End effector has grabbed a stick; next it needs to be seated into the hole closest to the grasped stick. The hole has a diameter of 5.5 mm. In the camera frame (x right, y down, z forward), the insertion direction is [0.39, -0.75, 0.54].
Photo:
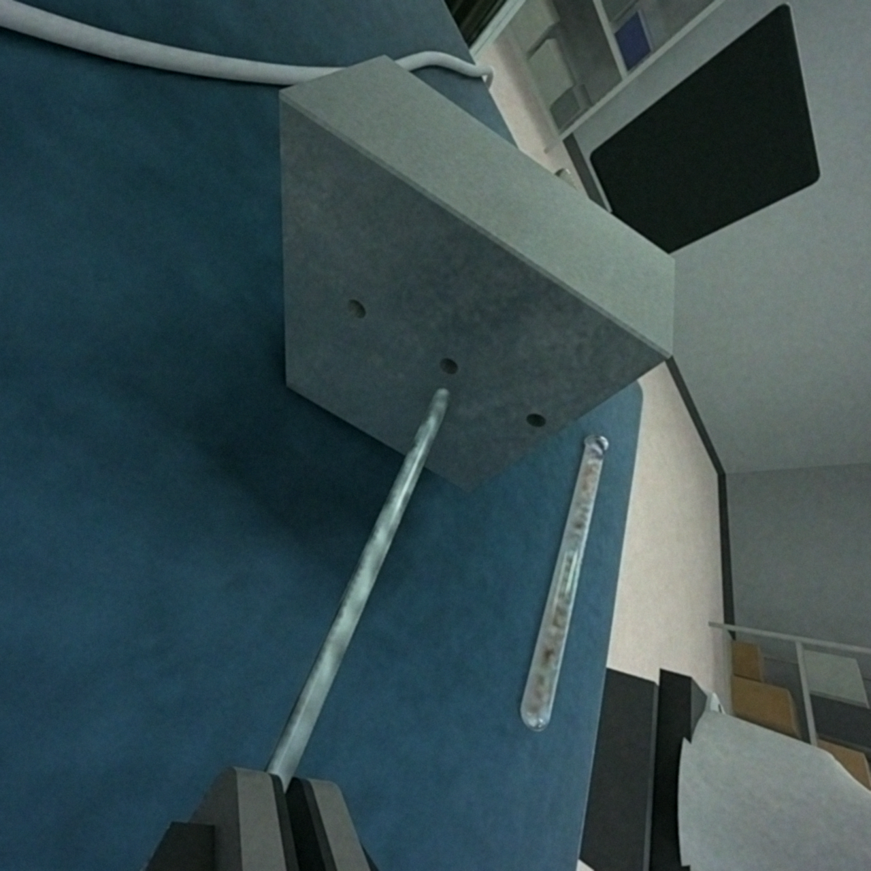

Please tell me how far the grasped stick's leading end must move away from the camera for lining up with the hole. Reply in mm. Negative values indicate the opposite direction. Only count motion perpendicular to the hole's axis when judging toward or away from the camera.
-1
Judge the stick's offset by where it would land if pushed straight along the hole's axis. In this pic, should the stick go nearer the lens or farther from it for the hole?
Nearer
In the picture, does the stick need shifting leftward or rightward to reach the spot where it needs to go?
It needs shifting leftward.
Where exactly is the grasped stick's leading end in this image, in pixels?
[444, 392]
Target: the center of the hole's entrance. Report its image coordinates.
[448, 366]
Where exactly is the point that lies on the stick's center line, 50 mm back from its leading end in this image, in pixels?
[361, 583]
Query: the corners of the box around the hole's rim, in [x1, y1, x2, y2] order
[439, 358, 458, 374]
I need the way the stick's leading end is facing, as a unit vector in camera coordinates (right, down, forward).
[0.33, -0.79, 0.52]
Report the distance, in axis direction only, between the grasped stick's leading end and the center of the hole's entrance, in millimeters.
8 mm
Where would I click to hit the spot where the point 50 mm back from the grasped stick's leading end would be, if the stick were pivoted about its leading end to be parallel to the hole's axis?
[344, 575]
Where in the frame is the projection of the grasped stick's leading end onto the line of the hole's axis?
[438, 384]
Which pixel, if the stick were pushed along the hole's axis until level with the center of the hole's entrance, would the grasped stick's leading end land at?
[454, 373]
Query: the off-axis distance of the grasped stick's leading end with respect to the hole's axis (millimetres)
3 mm
